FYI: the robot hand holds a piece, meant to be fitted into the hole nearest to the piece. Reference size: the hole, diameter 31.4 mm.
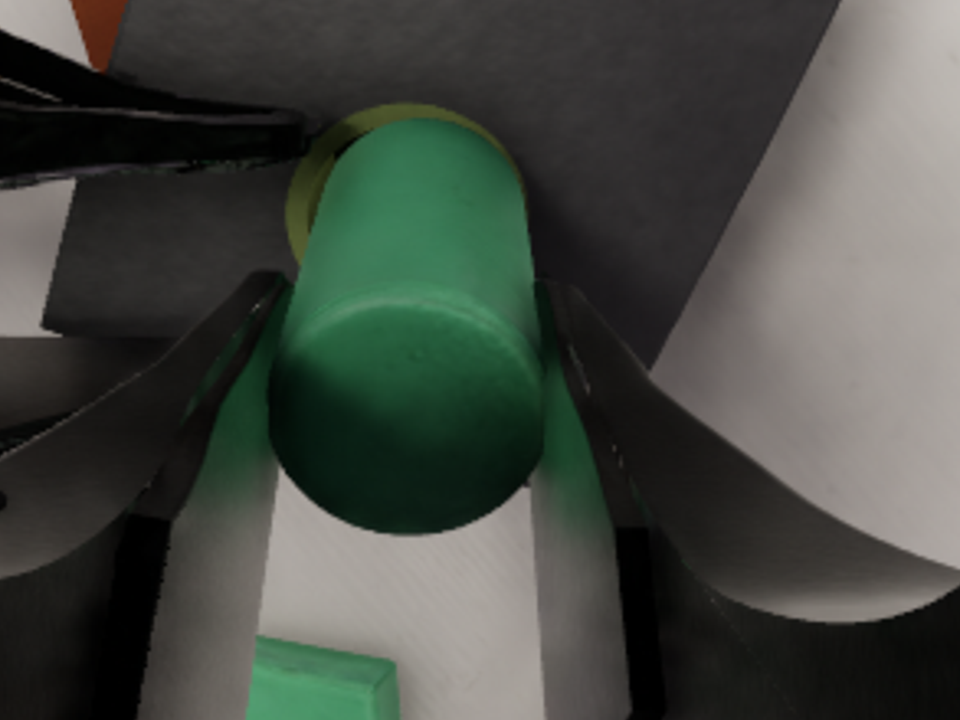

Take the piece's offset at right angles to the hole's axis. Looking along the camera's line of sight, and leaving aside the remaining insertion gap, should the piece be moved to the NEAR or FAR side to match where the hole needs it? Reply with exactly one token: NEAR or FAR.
FAR
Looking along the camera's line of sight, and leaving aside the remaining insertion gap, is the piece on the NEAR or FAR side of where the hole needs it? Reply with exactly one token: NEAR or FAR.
NEAR
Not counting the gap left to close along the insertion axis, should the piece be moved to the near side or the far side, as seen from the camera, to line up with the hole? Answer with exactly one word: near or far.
far
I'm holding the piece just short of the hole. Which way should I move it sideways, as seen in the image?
Left.
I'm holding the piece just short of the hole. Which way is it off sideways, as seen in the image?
Right.
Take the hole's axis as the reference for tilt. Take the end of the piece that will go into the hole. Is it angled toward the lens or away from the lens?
Away from the lens
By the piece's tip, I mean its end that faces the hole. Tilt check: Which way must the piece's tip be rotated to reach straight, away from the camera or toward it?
The tip must be rotated 4° toward the camera.
